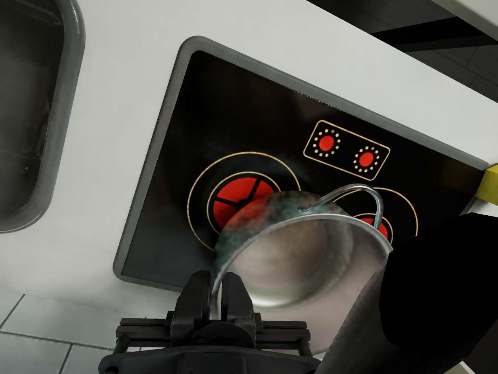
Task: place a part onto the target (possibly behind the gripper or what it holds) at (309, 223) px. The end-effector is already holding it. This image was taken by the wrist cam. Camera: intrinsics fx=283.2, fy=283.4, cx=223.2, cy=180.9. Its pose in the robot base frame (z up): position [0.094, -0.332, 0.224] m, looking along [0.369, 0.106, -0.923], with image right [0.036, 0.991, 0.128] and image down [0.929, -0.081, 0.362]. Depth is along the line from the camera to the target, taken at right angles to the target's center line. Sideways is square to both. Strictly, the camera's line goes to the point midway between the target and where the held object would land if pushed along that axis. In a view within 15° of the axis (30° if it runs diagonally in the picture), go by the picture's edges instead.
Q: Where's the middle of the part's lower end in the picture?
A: (280, 249)

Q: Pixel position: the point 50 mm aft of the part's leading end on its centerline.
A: (304, 295)

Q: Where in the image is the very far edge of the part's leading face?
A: (306, 285)

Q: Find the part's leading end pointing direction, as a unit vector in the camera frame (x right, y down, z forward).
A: [-0.12, -0.38, 0.92]

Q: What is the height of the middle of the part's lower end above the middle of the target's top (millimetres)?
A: 11.1 mm

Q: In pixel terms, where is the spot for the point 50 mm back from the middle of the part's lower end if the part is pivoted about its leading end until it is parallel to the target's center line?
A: (305, 294)

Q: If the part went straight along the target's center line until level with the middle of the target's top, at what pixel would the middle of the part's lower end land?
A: (276, 241)

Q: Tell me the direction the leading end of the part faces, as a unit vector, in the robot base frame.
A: [-0.02, 0.01, -1.00]

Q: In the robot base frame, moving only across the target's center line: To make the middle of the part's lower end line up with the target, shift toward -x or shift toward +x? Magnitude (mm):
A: -x, 14.2 mm

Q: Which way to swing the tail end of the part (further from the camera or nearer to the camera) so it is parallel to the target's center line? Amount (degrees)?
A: Nearer, 1 degree

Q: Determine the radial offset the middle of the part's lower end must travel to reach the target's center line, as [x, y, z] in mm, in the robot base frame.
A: [-14.2, 27.2, 0.0]

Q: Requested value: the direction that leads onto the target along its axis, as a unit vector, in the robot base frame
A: [0.00, 0.00, -1.00]

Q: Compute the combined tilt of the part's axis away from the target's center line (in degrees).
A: 1 degree
